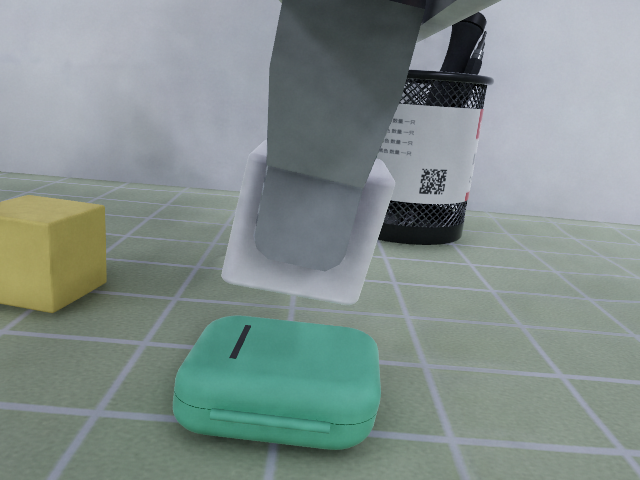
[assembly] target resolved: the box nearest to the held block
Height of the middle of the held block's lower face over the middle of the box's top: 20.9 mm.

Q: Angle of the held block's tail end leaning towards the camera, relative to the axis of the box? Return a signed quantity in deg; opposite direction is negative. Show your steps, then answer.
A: Bottom at [292, 272]
10 mm back along its center line: [299, 235]
If it were straight, that would be at [295, 234]
The difference has a component of 0.2 px towards the camera
At about 1.1 px/mm, that's 0.2 / 1.1 = 0.2 mm
Its tail end leans asin(0.2 / 10) = 1° that way, so its bottom points away from the camera
Final answer: 1

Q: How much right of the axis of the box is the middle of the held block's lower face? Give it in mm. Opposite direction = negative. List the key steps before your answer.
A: Bottom at [292, 272], box at [287, 345]
Gap along the axis ≈ 20.9 mm
Pushed straight on, it lands at [287, 346]
Its miss has a component of 0.3 px right
Scale that way ≈ 3.75 px/mm
Offset = 0.3 / 3.75 = 0.1 mm
Final answer: 0.1

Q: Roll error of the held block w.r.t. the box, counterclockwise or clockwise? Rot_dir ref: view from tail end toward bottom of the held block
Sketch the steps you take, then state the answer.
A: Across its bottom, its midline runs from [230, 261] to [355, 283]
Matched to the box, that would run from [230, 260] to [355, 284]
So it's rolled about 2° counterclockwise
Final answer: Counterclockwise

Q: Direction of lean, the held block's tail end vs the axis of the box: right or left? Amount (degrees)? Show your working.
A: Bottom at [292, 272]
10 mm back along its center line: [299, 235]
If it were straight, that would be at [295, 234]
The difference has a component of 3.7 px right
At about 4.0 px/mm, that's 3.7 / 4.0 = 0.9 mm
Its tail end leans asin(0.9 / 10) = 5° that way, so its bottom points left
Final answer: Right, 5°

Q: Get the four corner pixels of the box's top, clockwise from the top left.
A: [218, 309], [371, 326], [375, 391], [181, 369]

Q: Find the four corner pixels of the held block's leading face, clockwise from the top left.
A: [240, 242], [353, 262], [358, 310], [216, 285]

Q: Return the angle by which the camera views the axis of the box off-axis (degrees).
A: 62°

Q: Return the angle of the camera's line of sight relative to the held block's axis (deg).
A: 69°

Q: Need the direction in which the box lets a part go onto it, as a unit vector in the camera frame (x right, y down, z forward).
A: [-0.09, 0.96, 0.28]

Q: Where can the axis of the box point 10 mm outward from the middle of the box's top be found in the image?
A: [289, 311]
